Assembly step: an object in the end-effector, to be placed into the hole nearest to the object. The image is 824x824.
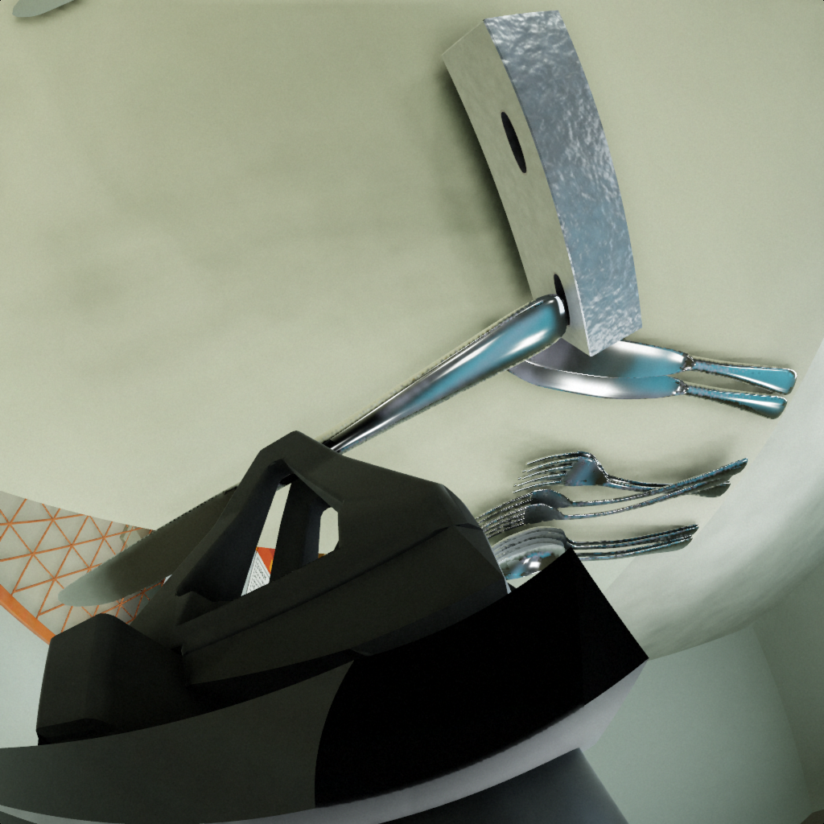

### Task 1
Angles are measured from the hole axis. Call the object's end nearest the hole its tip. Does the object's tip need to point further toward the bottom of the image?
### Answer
Yes

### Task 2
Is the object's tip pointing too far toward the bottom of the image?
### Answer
No

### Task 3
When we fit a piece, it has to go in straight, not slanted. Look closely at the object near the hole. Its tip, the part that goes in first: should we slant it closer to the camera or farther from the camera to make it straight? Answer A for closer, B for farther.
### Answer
A

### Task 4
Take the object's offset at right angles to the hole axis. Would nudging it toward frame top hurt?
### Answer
No

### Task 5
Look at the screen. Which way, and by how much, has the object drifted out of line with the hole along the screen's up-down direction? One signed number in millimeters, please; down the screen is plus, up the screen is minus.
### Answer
+3.7 mm

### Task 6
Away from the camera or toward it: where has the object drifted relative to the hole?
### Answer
Away from it

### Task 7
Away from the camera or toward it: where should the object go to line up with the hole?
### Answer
Toward it

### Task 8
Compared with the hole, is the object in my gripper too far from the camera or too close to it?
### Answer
It's too far from the camera.
